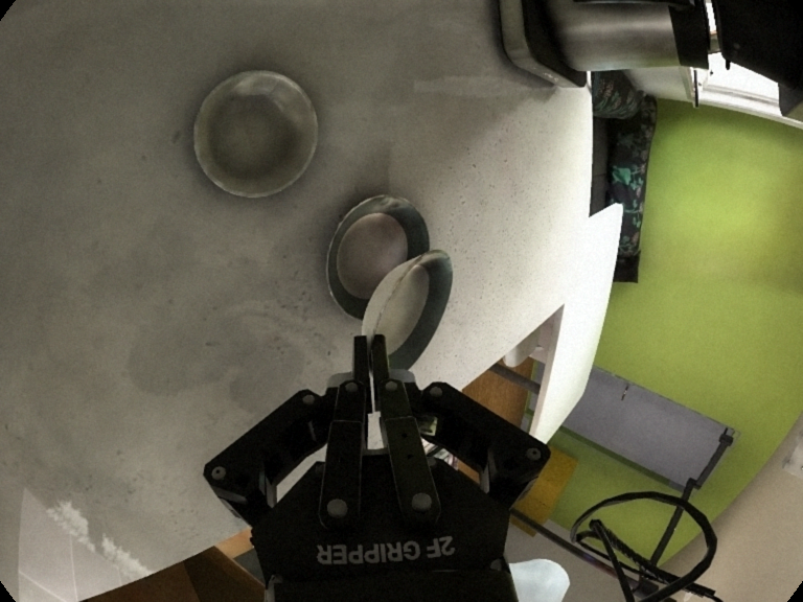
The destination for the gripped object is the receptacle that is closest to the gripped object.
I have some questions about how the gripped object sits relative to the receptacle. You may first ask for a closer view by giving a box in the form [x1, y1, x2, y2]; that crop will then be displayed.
[240, 160, 560, 480]
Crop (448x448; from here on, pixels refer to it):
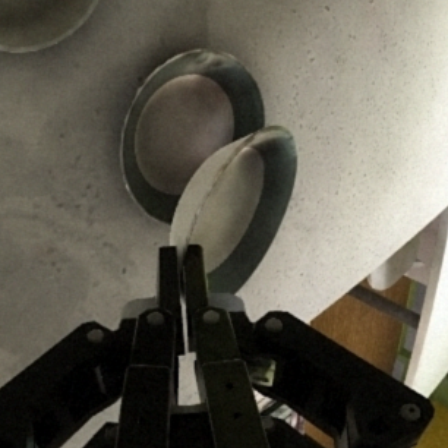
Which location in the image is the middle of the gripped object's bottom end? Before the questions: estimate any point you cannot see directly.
(209, 205)
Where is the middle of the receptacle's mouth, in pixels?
(200, 139)
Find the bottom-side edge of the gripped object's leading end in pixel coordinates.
(184, 262)
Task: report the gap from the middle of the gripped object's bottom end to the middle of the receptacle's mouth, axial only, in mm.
25.9 mm
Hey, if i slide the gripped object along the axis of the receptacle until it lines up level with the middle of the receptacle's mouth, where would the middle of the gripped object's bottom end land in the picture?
(176, 189)
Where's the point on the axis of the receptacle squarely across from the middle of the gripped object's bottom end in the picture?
(236, 151)
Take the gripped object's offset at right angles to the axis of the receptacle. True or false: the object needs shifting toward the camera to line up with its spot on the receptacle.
False
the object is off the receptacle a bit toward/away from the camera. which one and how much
toward, 2.8 mm
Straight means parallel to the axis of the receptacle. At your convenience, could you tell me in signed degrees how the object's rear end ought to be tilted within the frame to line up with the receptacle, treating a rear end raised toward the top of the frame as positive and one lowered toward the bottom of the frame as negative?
+2.0°
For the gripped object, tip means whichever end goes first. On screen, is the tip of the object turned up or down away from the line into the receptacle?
up
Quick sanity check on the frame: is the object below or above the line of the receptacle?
Below
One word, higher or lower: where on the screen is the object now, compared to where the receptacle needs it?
lower
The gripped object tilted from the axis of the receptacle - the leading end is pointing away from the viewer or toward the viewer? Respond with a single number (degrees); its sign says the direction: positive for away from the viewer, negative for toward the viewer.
-18.2
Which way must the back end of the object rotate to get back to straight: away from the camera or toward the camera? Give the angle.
Toward the camera, 18.2°
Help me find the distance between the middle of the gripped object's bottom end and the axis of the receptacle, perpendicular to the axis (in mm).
27.3 mm
